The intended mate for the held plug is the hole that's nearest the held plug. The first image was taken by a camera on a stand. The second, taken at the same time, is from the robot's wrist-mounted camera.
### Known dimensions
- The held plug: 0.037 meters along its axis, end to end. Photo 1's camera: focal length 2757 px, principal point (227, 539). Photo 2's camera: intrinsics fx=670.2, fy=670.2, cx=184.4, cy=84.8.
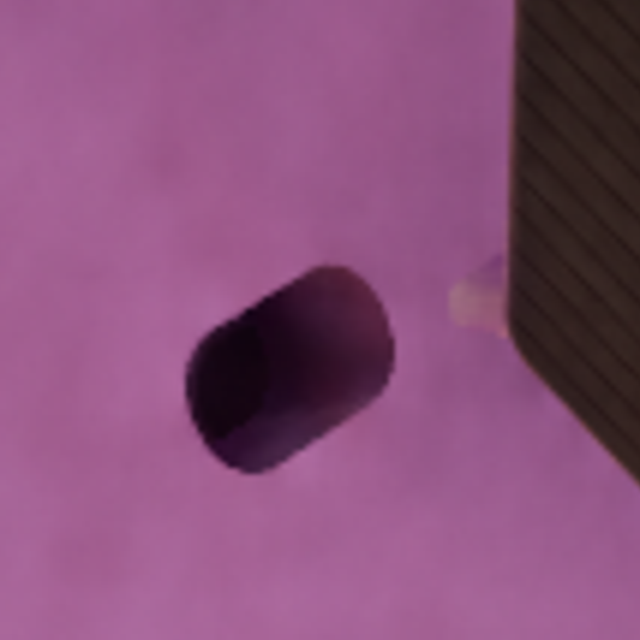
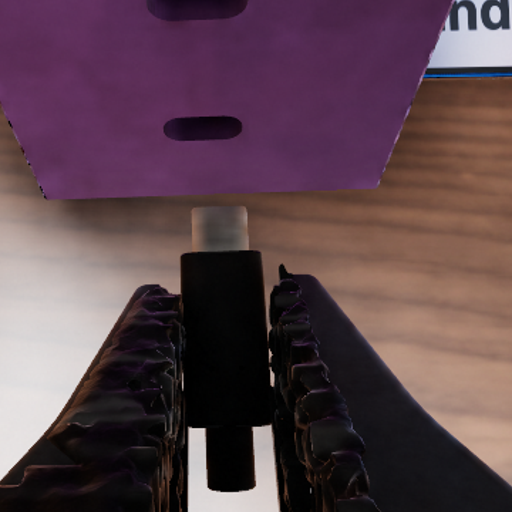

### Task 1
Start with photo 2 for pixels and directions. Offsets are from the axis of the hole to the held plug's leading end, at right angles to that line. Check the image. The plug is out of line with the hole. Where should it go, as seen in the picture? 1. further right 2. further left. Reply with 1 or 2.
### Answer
2

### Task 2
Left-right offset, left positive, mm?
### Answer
-2.0 mm

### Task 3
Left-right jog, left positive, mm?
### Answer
2.0 mm

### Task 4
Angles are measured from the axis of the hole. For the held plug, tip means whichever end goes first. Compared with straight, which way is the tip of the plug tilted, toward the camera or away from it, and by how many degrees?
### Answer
Toward the camera, 15°

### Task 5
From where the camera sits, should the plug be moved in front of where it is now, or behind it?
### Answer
behind

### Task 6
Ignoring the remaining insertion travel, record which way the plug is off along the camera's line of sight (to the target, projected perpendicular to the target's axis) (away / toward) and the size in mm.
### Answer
Toward, 1.9 mm

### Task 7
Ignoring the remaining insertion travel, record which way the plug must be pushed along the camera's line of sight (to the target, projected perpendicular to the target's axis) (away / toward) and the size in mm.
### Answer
Away, 1.9 mm
